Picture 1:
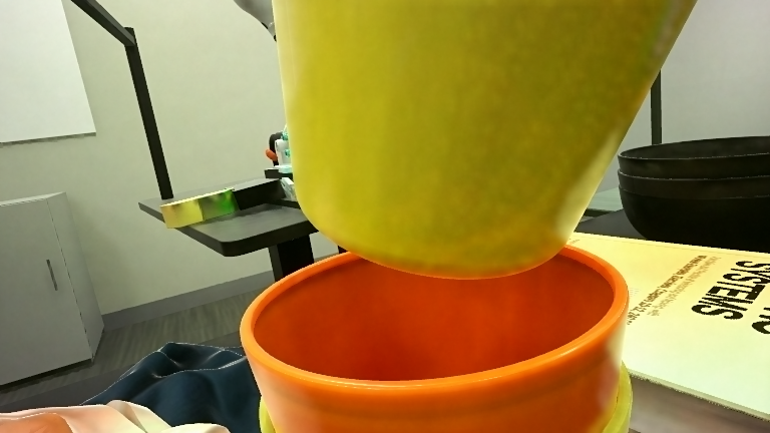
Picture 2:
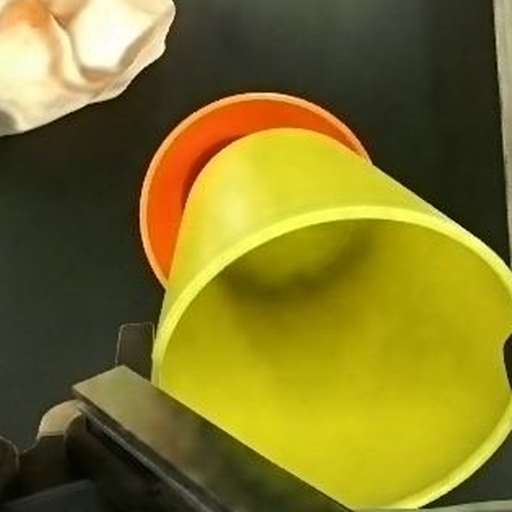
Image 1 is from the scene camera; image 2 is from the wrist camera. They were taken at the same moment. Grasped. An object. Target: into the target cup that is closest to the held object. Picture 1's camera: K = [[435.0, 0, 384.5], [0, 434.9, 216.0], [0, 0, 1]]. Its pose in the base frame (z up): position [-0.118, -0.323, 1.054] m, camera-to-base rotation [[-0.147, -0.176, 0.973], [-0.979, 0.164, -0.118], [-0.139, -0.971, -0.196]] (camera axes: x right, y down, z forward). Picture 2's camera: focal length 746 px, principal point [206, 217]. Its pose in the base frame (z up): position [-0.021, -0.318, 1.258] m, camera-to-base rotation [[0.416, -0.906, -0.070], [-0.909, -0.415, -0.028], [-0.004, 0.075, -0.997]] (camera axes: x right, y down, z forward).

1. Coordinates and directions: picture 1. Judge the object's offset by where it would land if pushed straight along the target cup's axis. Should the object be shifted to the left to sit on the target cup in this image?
Yes

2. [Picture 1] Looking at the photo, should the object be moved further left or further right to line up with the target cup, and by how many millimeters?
Further left, 2.5 mm

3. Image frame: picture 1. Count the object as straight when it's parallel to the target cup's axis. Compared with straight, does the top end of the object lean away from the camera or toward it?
toward

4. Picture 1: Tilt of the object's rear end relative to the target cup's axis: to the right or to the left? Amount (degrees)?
Right, 15.2°

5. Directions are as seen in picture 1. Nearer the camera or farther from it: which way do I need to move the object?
Nearer the camera.
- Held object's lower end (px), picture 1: [427, 216]
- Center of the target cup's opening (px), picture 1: [424, 281]
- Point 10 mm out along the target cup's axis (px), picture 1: [418, 237]
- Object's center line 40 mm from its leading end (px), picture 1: [463, 16]
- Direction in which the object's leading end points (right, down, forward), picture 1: [-0.12, 0.89, 0.43]
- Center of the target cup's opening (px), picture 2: [261, 215]
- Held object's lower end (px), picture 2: [278, 214]
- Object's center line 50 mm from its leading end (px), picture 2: [310, 299]
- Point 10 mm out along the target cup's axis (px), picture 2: [263, 217]
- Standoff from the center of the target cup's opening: 13.5 mm
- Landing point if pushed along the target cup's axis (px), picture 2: [274, 211]
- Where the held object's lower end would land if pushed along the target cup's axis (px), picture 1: [434, 274]

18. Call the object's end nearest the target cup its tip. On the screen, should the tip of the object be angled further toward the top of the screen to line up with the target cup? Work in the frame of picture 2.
No

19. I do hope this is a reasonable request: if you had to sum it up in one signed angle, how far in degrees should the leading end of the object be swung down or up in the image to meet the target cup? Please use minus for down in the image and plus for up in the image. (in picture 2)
-20.1°
